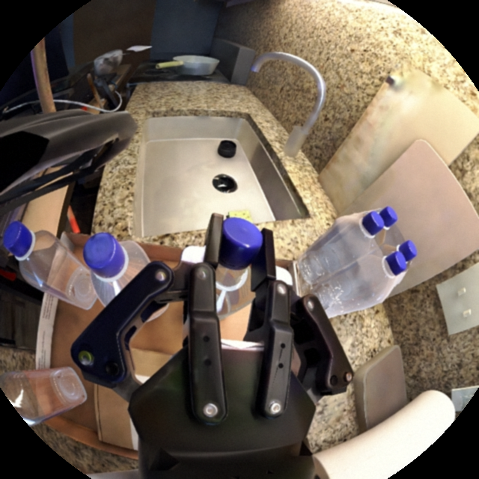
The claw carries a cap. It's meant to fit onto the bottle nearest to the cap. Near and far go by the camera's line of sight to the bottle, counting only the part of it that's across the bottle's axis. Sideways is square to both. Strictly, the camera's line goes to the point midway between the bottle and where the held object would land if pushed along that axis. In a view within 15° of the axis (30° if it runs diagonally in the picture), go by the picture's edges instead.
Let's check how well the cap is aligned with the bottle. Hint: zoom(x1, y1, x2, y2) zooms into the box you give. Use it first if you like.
zoom(180, 220, 280, 320)
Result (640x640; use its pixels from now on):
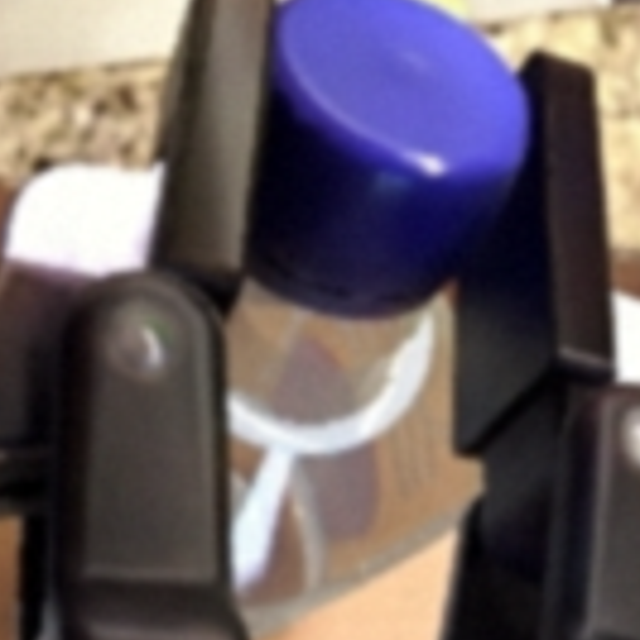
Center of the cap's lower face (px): (327, 214)
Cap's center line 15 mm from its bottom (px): (378, 115)
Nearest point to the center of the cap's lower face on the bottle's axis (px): (349, 241)
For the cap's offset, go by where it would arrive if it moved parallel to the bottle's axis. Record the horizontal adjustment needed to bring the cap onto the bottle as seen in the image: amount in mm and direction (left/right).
3.4 mm right
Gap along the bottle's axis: 7.7 mm
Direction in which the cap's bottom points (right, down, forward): [-0.37, 0.70, 0.61]
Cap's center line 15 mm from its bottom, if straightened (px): (359, 149)
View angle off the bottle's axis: 25°
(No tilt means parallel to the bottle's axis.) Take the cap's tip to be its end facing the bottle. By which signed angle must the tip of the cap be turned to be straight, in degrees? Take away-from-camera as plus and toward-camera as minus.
+20°
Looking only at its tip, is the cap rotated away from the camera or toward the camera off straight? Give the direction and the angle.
Toward the camera, 20°
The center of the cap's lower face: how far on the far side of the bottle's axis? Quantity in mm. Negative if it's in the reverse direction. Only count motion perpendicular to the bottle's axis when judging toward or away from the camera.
+1.7
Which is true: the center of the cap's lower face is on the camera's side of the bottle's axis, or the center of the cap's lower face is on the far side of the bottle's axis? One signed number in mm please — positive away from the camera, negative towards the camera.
+1.7
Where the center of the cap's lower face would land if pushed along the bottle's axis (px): (312, 242)
